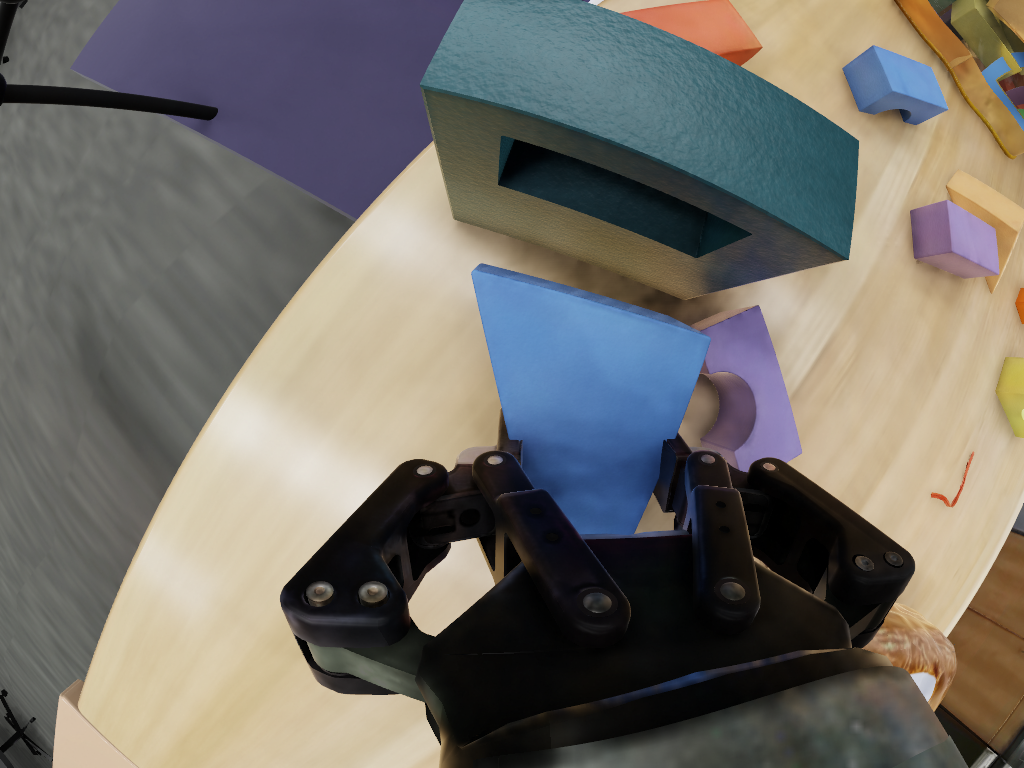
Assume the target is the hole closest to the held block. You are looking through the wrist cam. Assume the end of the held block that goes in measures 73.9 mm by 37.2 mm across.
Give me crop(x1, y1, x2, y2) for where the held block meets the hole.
crop(240, 0, 840, 600)
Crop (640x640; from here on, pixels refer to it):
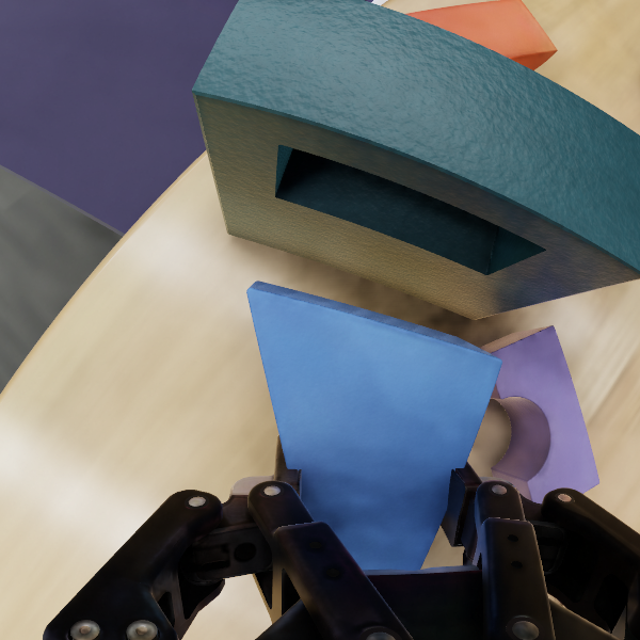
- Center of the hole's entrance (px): (401,216)
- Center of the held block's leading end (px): (372,314)
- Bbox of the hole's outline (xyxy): [274, 143, 547, 275]
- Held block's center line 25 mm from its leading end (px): (349,392)
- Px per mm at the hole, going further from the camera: 1.3
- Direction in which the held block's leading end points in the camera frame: [0.25, -0.92, -0.29]
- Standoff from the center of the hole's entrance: 28.9 mm
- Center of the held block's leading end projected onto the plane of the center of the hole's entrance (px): (398,228)
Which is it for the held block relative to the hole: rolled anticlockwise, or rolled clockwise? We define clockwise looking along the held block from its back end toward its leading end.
Clockwise
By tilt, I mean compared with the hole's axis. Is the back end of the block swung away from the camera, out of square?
Yes
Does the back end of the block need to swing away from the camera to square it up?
No
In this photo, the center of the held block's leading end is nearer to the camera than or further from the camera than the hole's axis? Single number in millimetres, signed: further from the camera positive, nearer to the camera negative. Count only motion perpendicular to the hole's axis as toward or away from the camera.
10.4
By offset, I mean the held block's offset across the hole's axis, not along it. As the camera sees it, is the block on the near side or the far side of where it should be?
the far side
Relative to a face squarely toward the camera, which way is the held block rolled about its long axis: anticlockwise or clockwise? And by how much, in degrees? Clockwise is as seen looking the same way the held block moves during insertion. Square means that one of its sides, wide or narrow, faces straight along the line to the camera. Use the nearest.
11.9 degrees clockwise
